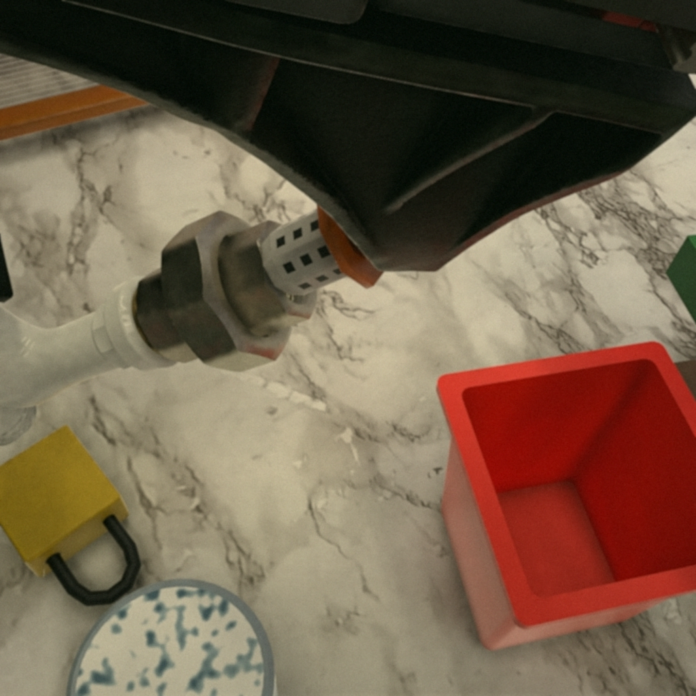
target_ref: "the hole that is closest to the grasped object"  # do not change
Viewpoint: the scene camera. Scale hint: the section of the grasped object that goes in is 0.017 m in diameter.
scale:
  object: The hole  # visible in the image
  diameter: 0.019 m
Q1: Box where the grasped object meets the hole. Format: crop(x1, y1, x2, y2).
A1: crop(220, 150, 420, 350)
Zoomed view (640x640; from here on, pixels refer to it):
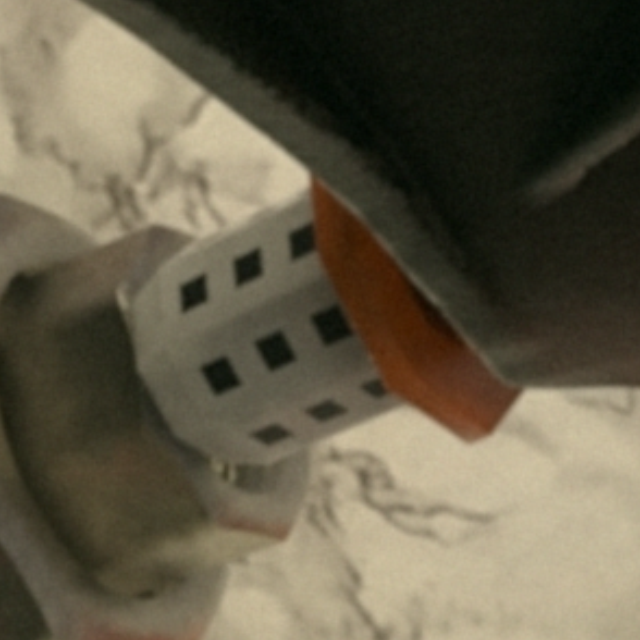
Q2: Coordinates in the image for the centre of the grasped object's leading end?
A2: [189, 371]
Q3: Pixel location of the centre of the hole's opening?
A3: [230, 380]
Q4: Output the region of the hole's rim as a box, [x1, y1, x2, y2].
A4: [162, 268, 293, 492]
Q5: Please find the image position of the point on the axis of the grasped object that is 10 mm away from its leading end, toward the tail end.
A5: [293, 323]
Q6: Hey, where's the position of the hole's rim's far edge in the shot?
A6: [278, 361]
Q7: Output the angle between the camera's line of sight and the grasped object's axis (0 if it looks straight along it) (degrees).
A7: 60.4
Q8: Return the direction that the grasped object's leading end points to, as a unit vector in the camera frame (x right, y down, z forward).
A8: [-0.83, 0.31, 0.46]
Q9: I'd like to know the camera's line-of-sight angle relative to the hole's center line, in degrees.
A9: 63.1
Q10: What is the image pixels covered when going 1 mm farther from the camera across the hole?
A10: 5.6
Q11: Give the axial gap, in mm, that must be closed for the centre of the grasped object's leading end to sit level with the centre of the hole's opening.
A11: 0 mm
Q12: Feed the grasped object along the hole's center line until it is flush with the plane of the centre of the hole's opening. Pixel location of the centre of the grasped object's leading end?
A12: [184, 373]
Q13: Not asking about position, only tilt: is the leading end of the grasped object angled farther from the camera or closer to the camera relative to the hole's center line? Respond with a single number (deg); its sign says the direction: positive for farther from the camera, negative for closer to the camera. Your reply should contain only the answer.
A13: 1.9
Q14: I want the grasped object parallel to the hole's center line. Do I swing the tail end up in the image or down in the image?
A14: down
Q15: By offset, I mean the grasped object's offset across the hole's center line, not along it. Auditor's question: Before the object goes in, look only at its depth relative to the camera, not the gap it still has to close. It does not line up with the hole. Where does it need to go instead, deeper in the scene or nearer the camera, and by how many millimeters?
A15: Deeper in the scene, 7 mm
